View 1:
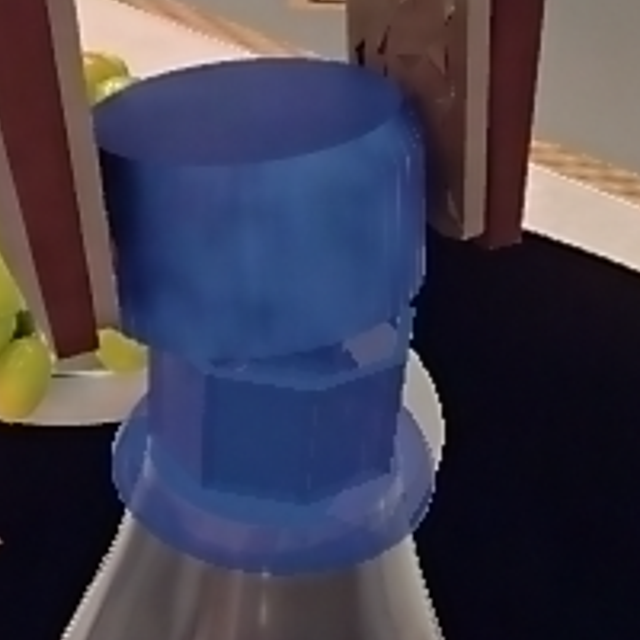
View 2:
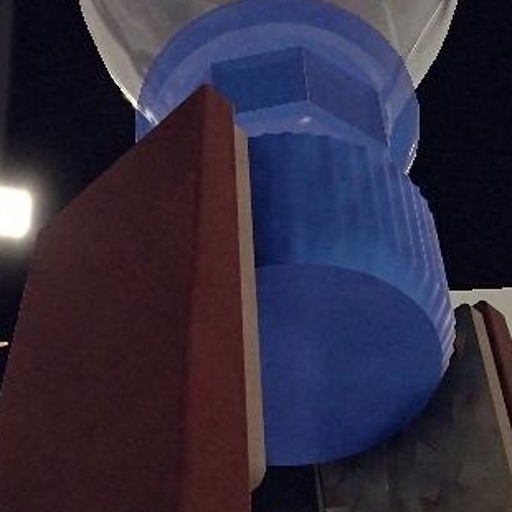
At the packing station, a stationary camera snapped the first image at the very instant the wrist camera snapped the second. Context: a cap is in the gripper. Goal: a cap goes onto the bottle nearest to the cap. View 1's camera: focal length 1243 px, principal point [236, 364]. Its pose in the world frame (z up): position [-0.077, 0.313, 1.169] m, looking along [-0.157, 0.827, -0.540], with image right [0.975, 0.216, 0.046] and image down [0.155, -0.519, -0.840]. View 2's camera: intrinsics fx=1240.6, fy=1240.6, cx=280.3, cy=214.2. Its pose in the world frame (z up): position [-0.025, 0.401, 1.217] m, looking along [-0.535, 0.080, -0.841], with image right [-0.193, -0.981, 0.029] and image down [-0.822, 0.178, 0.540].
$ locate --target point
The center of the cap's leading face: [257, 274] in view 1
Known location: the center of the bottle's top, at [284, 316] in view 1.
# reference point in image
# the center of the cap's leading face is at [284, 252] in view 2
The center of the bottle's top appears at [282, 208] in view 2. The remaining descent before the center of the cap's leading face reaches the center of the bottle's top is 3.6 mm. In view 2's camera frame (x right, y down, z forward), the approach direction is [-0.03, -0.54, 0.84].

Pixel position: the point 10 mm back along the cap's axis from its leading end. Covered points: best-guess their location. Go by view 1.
[247, 172]

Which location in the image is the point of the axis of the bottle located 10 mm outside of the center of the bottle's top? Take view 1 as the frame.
[292, 217]

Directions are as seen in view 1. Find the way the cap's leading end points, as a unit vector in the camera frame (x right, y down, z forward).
[0.09, 0.86, 0.50]

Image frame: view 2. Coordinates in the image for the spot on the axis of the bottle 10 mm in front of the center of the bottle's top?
[285, 265]

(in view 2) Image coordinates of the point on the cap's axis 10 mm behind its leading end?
[289, 324]

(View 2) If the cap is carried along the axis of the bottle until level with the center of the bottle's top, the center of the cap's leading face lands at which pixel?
[283, 232]

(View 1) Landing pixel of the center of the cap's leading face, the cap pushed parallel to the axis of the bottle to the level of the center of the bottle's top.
[255, 309]

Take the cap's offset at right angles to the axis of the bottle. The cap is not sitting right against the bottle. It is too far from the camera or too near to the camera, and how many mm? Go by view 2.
Too far from the camera, by 3 mm.

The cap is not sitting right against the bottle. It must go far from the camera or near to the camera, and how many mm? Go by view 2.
Near to the camera, by 3 mm.

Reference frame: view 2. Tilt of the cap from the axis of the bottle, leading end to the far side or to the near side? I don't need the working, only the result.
Near side

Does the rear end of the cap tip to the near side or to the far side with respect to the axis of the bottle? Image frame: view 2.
Far side

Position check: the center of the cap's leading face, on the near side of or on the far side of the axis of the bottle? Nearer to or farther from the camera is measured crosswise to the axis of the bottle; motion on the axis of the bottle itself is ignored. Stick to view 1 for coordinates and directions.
Far side
